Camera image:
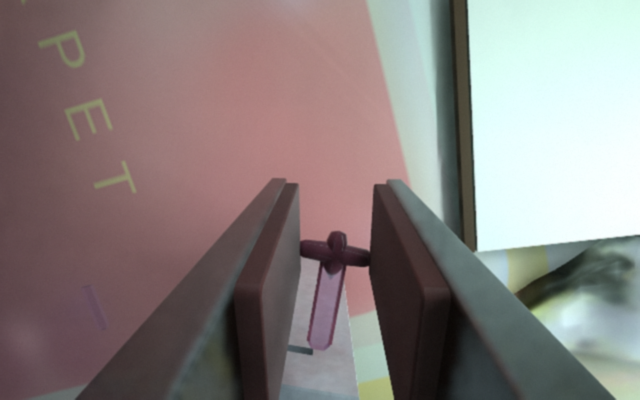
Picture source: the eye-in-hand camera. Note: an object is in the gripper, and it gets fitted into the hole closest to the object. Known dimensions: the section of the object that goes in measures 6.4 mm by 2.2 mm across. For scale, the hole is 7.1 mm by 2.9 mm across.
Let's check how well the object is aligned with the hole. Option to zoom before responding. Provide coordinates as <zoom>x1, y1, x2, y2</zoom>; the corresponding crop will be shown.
<zoom>200, 200, 400, 400</zoom>
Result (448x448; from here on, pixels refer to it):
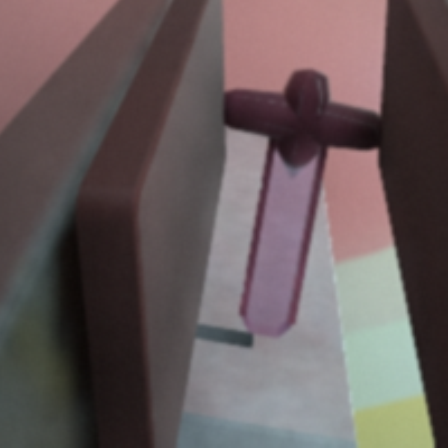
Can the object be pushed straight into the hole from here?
No. Move the object 5 mm to the left and 4 mm away from the viewer. Then push it straight in.
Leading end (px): [264, 330]
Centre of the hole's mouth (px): [224, 335]
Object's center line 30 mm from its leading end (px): [309, 80]
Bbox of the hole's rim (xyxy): [193, 323, 253, 348]
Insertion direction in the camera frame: [-0.17, 0.97, 0.16]
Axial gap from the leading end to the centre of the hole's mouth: 4 mm
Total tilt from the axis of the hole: 0.6°
